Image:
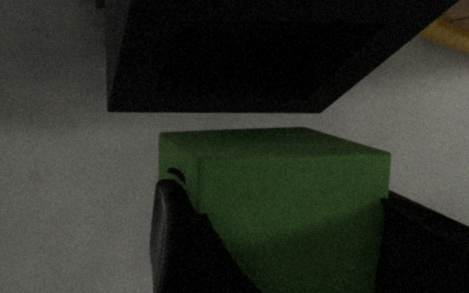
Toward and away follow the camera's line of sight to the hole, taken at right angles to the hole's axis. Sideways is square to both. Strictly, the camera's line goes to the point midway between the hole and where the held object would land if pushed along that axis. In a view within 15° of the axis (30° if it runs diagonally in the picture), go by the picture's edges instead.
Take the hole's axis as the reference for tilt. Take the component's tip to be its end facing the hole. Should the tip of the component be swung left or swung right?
It should be swung left.

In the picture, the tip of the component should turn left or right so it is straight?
left

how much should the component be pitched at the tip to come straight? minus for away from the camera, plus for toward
-26°

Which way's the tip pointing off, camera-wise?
Toward the camera.
